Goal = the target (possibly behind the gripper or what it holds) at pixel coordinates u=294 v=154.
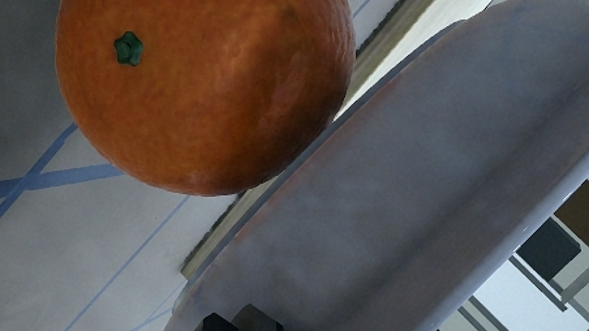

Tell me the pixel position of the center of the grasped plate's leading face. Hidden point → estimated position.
[321, 170]
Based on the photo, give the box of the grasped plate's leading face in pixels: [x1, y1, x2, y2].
[170, 18, 467, 315]
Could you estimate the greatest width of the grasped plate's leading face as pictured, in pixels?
418
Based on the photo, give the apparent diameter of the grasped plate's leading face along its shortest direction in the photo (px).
44
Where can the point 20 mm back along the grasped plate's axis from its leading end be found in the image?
[378, 227]
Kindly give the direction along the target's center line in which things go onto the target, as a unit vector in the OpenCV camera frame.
[-0.69, -0.70, 0.19]
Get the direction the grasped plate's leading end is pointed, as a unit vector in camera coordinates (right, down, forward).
[-0.69, -0.70, 0.18]
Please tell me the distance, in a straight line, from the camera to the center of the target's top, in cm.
24.8 cm
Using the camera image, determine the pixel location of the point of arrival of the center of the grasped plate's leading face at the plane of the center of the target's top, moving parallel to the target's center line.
[298, 148]
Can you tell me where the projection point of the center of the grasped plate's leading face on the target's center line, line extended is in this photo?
[316, 176]
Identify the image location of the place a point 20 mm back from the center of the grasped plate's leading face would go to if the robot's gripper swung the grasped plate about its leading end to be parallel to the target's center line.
[378, 227]
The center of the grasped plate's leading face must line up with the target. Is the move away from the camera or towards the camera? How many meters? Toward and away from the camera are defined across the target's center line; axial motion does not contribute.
Unclear from this view: probably between 0.007 m towards and 0.004 m away. A closer look or another angle would help.
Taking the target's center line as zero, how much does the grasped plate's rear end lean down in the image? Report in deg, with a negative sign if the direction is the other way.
0
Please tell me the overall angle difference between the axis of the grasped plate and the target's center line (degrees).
0
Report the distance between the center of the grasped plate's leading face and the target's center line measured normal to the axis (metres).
0.003
